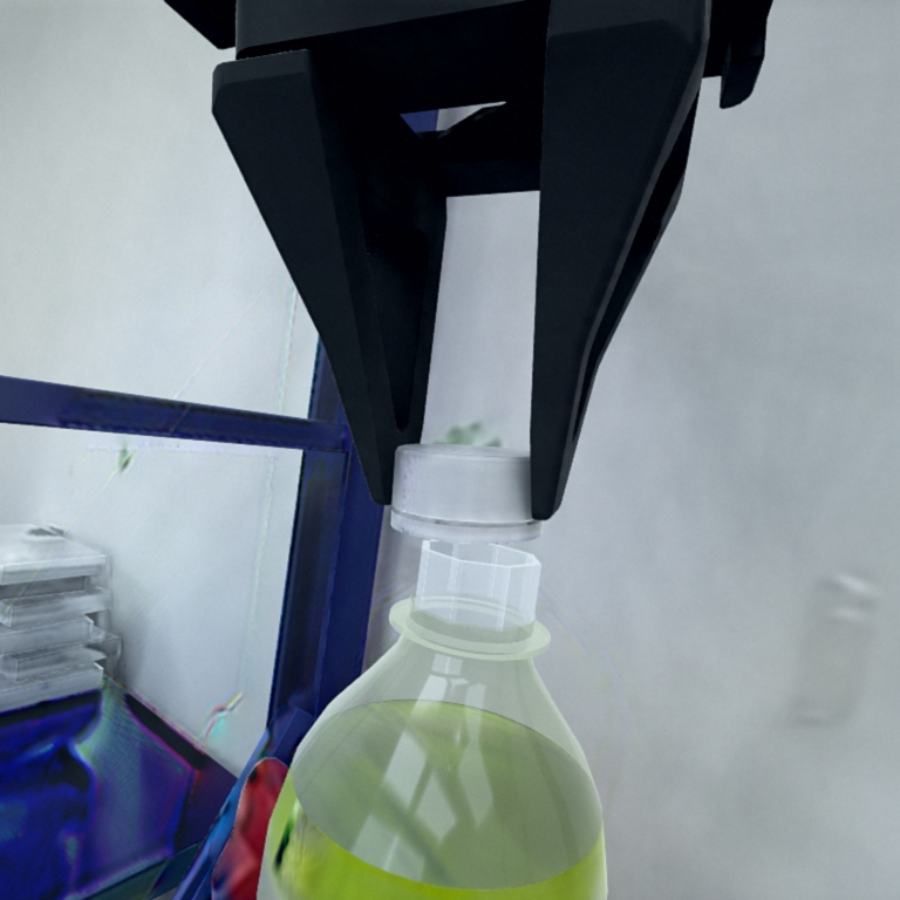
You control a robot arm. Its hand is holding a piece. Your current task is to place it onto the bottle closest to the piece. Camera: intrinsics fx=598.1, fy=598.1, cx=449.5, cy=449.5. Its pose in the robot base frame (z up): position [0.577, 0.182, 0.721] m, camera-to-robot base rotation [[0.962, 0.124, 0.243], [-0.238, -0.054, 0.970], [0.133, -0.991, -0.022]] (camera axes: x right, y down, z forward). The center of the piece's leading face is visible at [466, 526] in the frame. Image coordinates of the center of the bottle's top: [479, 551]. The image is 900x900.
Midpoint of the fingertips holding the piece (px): [465, 509]
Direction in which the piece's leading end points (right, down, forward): [-0.06, 1.00, 0.07]
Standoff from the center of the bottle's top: 4.0 mm
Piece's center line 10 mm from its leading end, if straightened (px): [472, 478]
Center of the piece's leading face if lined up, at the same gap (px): [482, 531]
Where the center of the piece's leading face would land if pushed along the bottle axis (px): [463, 545]
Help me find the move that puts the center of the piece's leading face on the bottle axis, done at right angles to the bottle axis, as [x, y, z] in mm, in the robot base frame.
[2.0, -4.9, 0.0]
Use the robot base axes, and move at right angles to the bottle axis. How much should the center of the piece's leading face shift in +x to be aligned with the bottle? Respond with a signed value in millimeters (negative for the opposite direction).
+2.0
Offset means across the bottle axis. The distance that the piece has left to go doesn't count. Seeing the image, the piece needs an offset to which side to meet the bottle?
The right
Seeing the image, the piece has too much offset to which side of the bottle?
The left
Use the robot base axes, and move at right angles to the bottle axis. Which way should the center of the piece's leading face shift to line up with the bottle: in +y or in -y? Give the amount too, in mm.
4.9 mm -y
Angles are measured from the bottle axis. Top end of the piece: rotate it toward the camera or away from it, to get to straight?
Away
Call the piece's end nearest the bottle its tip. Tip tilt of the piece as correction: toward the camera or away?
As correction, the tip should be tilted 3.1° toward the camera.
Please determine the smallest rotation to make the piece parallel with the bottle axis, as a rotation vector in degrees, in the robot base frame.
[-2, 5, 0]
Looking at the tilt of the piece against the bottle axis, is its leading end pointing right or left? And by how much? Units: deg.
4.2° right
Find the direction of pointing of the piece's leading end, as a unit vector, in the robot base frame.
[0.09, 0.03, -1.00]
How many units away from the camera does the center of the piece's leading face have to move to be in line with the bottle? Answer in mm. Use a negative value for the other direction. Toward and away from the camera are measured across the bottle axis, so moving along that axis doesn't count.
-4.1
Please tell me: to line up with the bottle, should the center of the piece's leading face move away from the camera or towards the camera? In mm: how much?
4.1 mm towards
